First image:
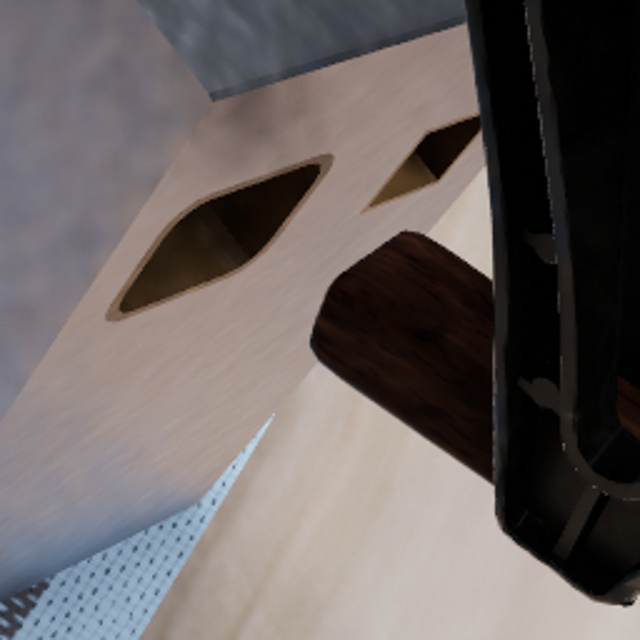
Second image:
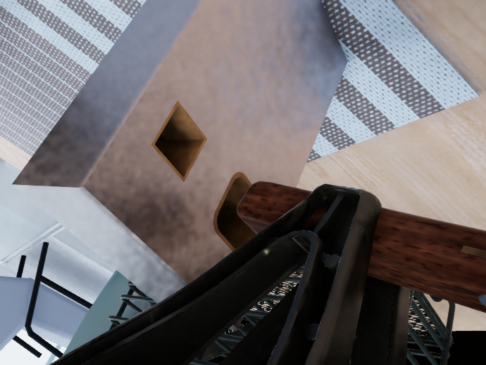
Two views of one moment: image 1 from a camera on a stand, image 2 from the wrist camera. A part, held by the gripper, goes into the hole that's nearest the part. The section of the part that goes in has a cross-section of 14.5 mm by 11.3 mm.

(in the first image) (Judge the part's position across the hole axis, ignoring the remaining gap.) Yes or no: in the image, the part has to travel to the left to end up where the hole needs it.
Yes
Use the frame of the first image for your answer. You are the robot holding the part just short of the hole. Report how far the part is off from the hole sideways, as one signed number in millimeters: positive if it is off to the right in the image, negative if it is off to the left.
+7.2 mm
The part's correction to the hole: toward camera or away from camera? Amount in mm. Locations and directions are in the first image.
Toward camera, 4.5 mm.
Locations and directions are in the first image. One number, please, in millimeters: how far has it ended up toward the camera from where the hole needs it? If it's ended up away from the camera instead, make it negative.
-4.5 mm
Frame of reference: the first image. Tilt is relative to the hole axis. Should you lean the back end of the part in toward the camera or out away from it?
away
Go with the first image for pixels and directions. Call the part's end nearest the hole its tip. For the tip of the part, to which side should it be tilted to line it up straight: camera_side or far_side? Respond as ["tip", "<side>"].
["tip", "camera_side"]
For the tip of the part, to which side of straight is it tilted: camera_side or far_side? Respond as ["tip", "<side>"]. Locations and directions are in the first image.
["tip", "far_side"]
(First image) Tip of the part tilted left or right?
Left
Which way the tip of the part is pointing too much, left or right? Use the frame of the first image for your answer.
It points too much to the left.
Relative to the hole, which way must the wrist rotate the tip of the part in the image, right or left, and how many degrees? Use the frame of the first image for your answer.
Right, 17 degrees
